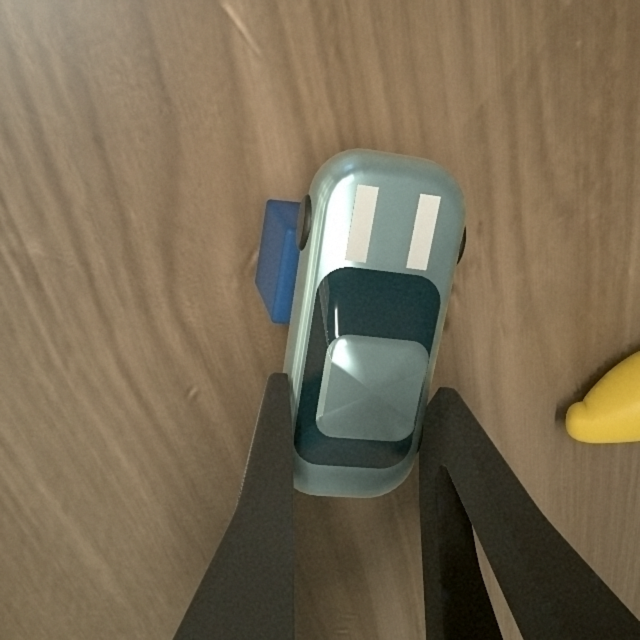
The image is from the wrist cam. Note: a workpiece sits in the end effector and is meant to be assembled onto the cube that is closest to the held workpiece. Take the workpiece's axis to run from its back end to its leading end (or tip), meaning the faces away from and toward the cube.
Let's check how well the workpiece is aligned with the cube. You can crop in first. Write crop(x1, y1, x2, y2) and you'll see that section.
crop(170, 140, 520, 490)
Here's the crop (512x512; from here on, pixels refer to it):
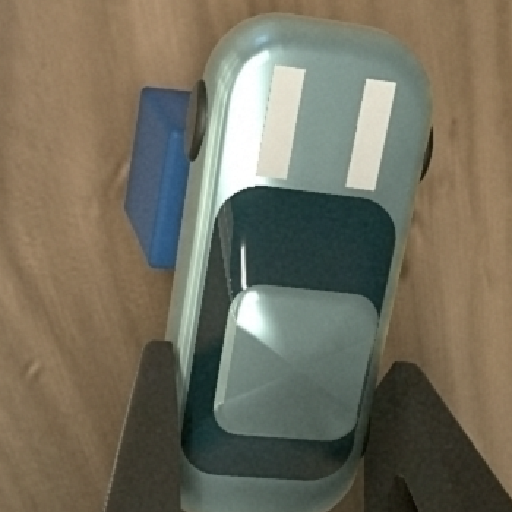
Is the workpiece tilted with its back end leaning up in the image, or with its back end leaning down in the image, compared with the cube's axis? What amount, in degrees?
up, 12 deg
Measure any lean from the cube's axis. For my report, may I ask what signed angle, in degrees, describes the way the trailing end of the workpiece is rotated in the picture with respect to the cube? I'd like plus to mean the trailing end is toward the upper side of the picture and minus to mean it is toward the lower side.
+12°
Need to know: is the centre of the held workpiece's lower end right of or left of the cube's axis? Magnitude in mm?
left, 0.1 mm
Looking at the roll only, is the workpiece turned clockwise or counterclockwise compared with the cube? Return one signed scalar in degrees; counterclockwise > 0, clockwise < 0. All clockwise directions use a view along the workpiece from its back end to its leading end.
-1
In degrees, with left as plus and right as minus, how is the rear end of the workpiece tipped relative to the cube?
+7°
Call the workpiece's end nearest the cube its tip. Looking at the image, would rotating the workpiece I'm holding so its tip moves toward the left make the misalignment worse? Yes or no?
No
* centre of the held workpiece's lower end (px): (273, 270)
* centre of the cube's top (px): (231, 207)
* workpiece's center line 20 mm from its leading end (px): (306, 315)
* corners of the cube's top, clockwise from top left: (169, 129), (317, 140), (286, 276), (146, 272)
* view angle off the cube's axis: 29 deg
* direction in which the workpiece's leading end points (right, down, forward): [-0.15, -0.28, 0.95]
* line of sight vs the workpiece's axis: 21 deg
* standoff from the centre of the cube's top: 22.7 mm
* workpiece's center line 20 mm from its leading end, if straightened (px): (322, 342)
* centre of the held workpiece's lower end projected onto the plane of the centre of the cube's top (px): (230, 208)
